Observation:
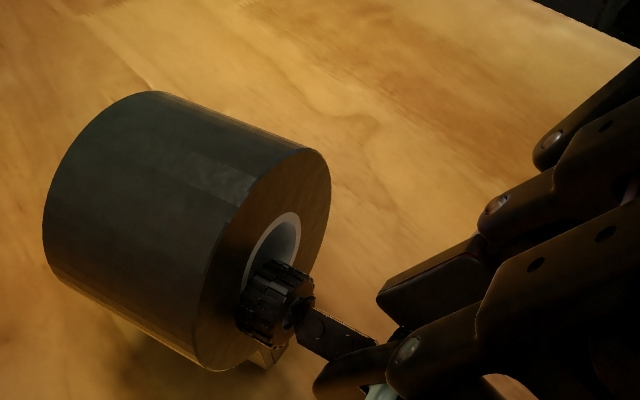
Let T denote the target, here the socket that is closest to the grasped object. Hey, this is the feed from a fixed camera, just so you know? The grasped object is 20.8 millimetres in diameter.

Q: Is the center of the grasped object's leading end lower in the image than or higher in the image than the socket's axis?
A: lower
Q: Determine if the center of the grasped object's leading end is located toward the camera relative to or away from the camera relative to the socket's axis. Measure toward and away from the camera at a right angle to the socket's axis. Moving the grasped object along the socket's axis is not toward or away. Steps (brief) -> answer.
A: Leading end at (258, 293), socket at (272, 261)
Gap along the axis ≈ 2.5 mm
Pushed straight in, it lands at (250, 289)
Its miss has a component of 7.3 px toward the camera
Scale that way ≈ 1.48 px/mm
Offset = 7.3 / 1.48 = 4.9 mm
Answer: toward
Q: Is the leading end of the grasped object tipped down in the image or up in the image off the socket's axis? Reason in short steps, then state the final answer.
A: Leading end at (258, 293)
30 mm back along its center line: (357, 348)
If it were straight, that would be at (359, 345)
The difference has a component of 3.3 px down in the image
At about 4.19 px/mm, that's 3.3 / 4.19 = 0.8 mm
Its back end leans asin(0.8 / 30) = 2° that way, so its leading end points up in the image
Answer: up
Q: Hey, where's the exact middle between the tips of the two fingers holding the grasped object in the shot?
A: (380, 360)
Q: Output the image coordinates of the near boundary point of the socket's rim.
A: (256, 252)
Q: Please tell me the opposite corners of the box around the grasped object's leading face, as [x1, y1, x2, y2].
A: [232, 257, 281, 329]
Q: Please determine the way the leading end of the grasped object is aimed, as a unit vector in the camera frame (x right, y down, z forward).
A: [-0.84, -0.38, 0.39]
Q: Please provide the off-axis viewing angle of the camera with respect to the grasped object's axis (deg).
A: 66 degrees
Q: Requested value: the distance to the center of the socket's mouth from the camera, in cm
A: 16.3 cm
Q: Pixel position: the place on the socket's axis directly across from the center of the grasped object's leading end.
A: (280, 265)
